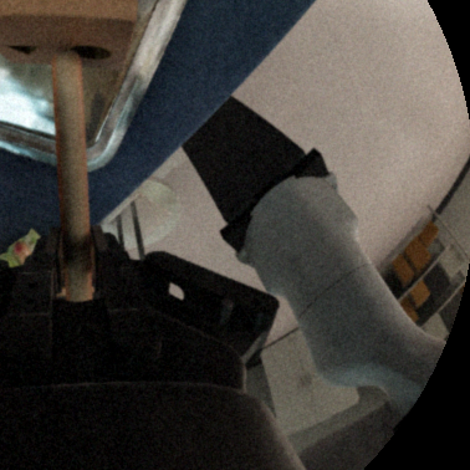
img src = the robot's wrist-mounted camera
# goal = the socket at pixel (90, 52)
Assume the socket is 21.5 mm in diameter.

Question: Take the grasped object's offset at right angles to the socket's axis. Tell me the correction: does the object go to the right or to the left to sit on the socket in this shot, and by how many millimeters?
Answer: To the right, 13 millimeters
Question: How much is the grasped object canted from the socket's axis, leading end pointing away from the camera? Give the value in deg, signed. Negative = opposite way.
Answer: 1
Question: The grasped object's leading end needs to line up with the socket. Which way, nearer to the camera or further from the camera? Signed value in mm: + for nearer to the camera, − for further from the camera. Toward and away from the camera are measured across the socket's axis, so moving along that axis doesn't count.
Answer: -1
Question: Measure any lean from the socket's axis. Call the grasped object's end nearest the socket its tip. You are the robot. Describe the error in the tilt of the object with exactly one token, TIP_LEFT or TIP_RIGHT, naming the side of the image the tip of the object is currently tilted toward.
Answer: TIP_LEFT
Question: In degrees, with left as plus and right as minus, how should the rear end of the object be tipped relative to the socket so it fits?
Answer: +10°
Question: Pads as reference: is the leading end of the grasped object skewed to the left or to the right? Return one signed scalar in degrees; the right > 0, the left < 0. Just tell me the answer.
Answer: 0
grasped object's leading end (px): (65, 52)
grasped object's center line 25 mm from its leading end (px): (68, 96)
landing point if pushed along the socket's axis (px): (66, 49)
